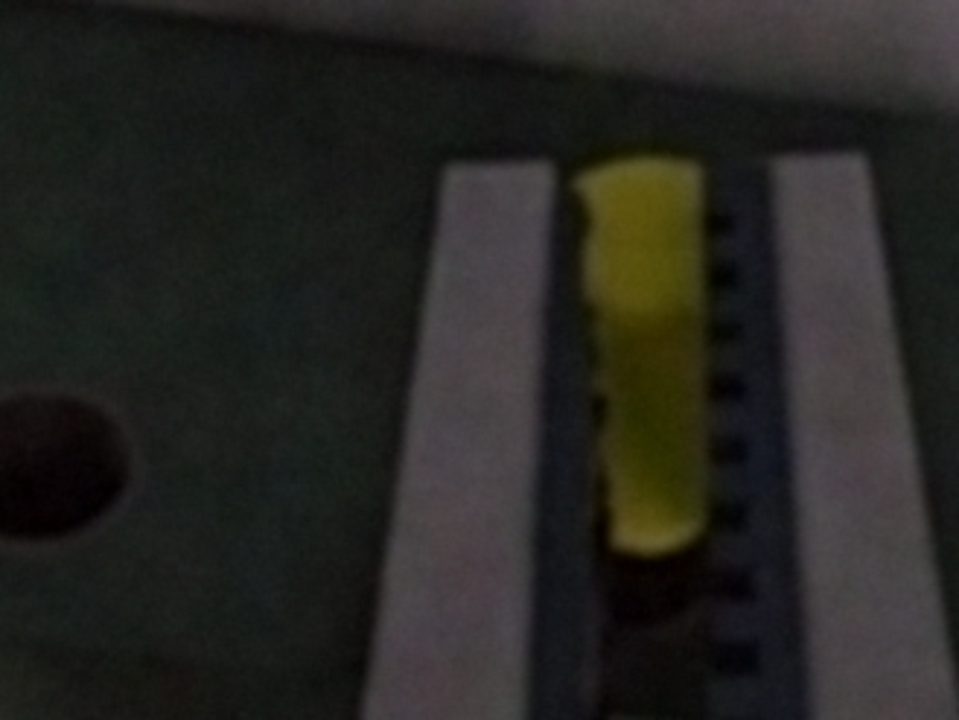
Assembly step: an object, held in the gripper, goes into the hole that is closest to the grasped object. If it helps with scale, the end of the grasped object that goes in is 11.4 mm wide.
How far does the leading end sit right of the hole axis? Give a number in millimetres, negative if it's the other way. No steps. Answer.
0.6
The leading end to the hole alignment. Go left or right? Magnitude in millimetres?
left, 0.6 mm
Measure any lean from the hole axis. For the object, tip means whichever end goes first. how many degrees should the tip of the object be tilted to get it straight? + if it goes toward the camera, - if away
-2°
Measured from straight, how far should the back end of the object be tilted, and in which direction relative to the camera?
2°, toward the camera
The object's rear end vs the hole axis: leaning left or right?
left
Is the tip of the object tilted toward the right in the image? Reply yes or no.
yes
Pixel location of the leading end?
(644, 513)
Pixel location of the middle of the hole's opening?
(625, 547)
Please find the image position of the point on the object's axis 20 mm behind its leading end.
(653, 285)
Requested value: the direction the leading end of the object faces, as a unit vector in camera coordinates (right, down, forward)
[0.03, 0.73, 0.68]
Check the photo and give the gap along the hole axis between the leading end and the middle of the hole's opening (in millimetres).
3.8 mm
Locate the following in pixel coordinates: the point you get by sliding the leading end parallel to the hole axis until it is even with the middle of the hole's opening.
(635, 547)
